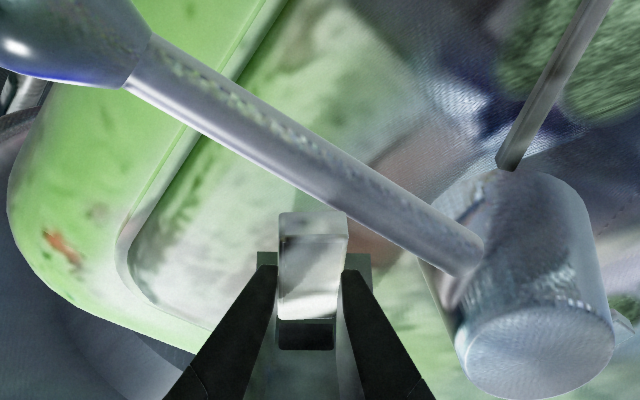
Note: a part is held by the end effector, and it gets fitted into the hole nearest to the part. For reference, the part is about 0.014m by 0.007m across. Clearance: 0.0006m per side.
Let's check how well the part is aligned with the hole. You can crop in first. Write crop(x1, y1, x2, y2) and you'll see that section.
crop(160, 100, 460, 400)
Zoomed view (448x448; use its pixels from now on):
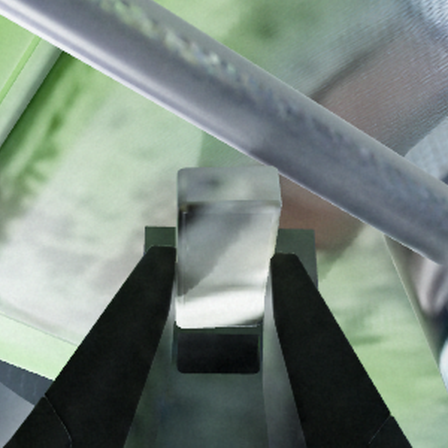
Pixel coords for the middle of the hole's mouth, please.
(218, 353)
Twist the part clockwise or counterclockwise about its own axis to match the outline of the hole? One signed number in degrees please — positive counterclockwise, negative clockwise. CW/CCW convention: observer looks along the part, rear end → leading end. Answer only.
-3
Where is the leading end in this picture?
(219, 310)
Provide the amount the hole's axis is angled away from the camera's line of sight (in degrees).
28
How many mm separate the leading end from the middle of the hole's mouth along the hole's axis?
25.3 mm
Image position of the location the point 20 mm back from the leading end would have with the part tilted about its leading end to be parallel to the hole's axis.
(223, 239)
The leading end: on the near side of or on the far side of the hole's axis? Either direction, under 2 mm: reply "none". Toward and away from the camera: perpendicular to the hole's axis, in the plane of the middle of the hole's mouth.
near side
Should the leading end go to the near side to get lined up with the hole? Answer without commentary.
no
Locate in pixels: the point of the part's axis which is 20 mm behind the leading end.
(224, 240)
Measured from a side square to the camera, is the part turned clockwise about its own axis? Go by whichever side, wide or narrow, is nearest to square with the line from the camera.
no
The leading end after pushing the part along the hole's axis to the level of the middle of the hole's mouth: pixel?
(214, 383)
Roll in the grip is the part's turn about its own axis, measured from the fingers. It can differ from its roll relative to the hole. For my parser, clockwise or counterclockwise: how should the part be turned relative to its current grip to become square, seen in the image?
clockwise
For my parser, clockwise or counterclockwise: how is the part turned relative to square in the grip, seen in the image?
counterclockwise
